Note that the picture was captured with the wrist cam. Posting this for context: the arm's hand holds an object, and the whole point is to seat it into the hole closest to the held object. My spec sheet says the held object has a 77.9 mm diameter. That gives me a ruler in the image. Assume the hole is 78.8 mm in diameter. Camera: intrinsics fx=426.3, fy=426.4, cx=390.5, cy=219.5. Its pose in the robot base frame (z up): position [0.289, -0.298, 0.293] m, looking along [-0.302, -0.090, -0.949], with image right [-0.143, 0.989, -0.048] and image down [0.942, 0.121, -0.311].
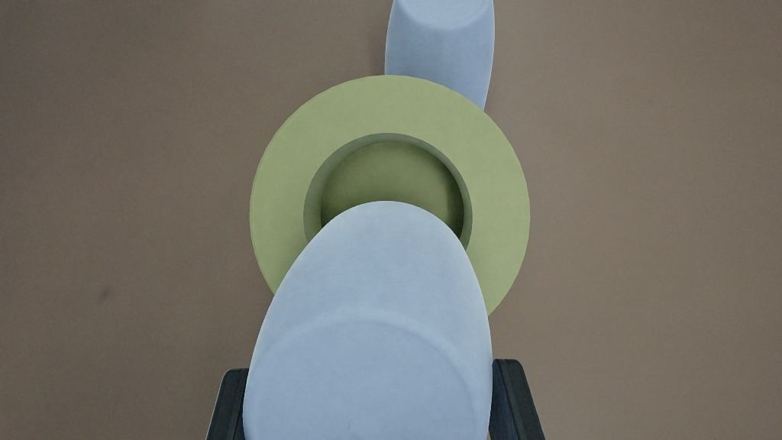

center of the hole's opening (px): [386, 218]
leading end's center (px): [386, 285]
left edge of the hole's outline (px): [303, 218]
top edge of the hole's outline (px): [386, 132]
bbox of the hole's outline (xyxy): [303, 133, 472, 301]
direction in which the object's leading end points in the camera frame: [0.04, -0.14, 0.99]

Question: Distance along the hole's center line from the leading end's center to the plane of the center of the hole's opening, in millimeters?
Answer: Unclear from nearly end-on: about 0 to 17 mm. A side view would settle it.
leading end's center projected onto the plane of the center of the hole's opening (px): [387, 283]

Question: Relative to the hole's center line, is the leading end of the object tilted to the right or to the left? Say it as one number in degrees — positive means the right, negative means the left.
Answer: -1

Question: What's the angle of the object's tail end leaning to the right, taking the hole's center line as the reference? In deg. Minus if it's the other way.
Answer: 1

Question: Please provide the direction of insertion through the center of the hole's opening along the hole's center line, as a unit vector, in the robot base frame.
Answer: [-0.37, -0.04, -0.93]

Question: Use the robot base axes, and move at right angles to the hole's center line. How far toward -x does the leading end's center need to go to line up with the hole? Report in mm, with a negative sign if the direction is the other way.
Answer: 27.9

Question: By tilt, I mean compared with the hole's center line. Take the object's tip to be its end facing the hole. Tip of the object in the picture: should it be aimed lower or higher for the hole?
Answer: lower

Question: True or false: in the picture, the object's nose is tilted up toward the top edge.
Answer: True

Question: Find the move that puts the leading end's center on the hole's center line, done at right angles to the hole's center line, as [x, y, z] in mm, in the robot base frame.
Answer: [-27.9, -3.7, 11.3]

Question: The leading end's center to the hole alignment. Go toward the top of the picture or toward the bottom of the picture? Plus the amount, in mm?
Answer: up, 30.4 mm

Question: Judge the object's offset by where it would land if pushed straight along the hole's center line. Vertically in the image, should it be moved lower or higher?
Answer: Higher

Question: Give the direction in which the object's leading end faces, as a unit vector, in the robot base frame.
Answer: [-0.43, -0.07, -0.90]
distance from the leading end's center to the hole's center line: 30.4 mm
